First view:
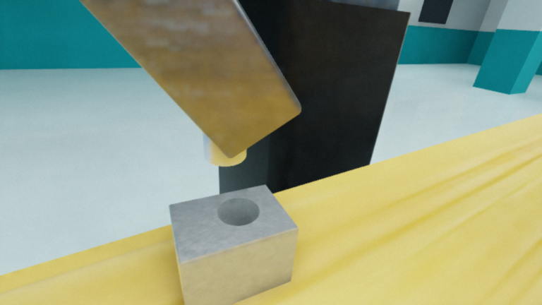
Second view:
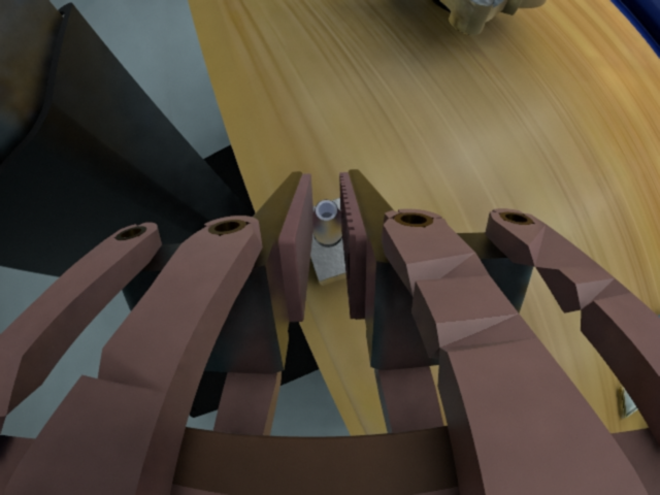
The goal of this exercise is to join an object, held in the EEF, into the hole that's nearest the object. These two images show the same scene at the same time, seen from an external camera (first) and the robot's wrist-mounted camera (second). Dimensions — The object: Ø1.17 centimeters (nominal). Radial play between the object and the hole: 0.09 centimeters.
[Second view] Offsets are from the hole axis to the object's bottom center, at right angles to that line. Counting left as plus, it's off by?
-1 mm

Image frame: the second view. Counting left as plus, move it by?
1 mm

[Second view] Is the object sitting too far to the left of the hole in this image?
No

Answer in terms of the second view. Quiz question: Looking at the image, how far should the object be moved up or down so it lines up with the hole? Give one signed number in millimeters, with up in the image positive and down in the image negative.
+4 mm

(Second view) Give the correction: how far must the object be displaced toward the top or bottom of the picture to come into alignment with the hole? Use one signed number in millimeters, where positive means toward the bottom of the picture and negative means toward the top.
-4 mm

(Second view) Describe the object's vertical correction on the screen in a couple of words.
Move it up
